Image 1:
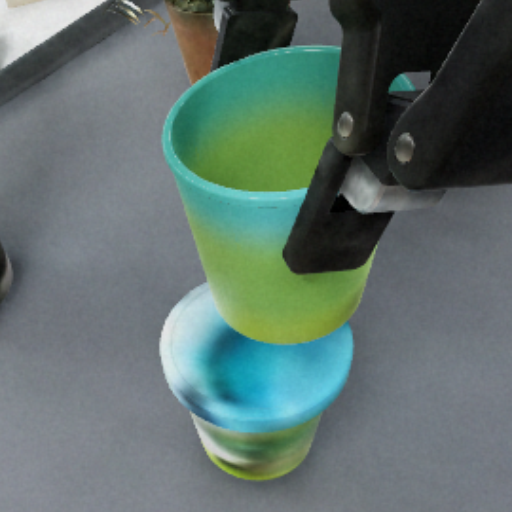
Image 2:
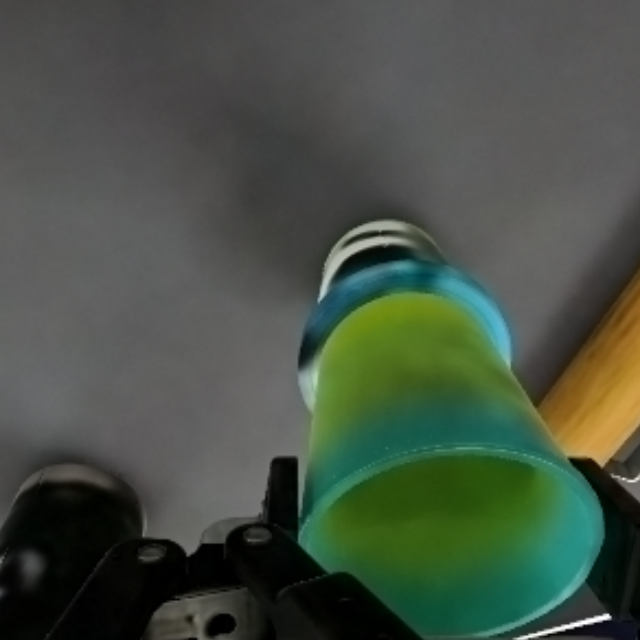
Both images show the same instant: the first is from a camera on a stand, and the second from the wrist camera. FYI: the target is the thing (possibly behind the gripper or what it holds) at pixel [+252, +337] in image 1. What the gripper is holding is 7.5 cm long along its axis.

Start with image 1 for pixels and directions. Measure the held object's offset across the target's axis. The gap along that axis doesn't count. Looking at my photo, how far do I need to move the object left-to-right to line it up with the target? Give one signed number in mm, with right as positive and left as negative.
-11.6 mm
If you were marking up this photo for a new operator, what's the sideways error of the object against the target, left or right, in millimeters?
Right, 11.6 mm
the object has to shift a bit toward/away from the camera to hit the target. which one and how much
toward, 8.5 mm
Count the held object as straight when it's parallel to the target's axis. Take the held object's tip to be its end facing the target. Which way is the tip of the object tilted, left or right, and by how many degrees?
Right, 2.0 degrees
